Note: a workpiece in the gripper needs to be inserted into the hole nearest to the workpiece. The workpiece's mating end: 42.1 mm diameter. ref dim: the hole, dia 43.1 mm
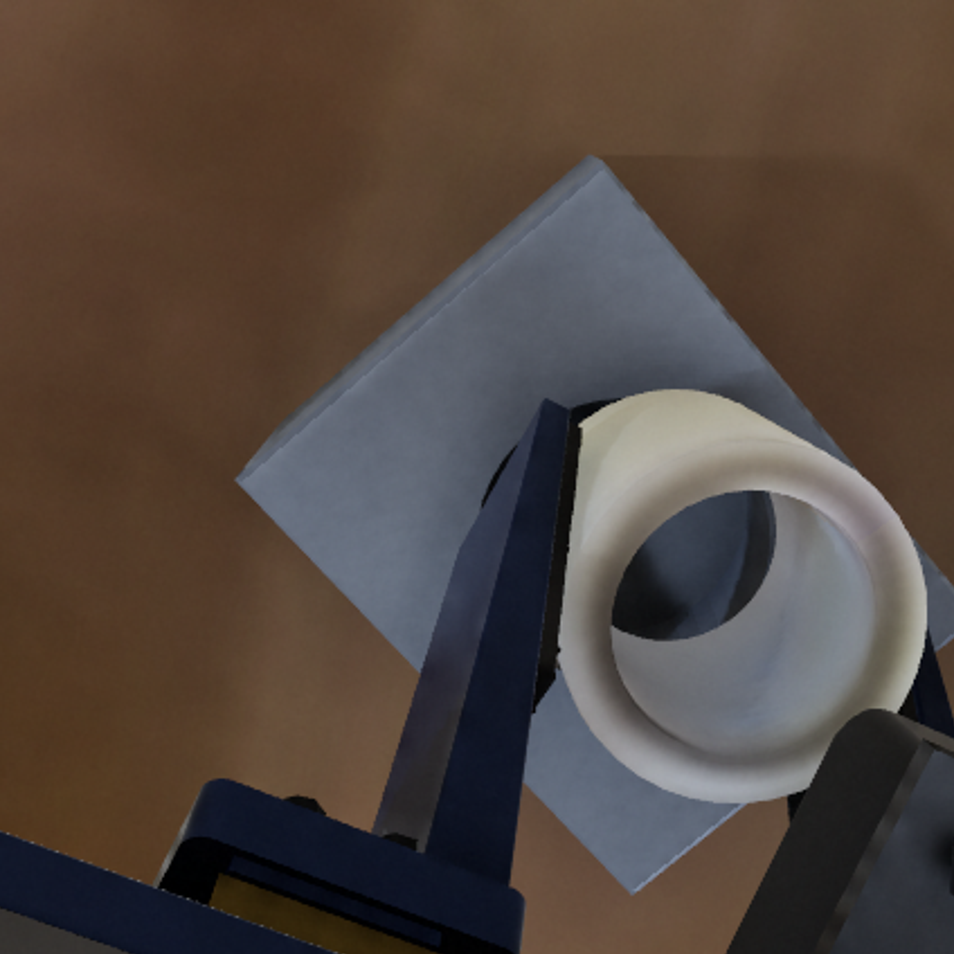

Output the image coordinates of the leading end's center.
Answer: (671, 536)

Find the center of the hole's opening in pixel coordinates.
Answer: (624, 543)

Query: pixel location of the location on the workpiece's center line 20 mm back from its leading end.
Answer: (699, 569)

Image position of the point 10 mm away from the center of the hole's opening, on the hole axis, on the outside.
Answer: (628, 562)

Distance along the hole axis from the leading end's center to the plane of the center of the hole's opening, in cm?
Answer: 0.82 cm

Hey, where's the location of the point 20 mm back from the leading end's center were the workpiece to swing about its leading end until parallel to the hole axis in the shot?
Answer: (685, 576)

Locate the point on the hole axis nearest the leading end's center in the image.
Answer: (627, 558)

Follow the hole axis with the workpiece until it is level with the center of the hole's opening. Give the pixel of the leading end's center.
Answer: (666, 522)

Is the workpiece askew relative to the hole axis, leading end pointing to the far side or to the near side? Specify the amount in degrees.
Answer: 1 degree to the far side

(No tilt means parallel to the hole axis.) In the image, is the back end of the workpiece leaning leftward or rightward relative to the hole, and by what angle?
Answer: Rightward, 6°

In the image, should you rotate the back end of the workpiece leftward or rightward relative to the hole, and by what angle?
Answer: Leftward, 6°

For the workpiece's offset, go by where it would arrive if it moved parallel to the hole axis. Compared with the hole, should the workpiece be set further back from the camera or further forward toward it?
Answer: Further back

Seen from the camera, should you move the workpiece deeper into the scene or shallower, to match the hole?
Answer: Deeper
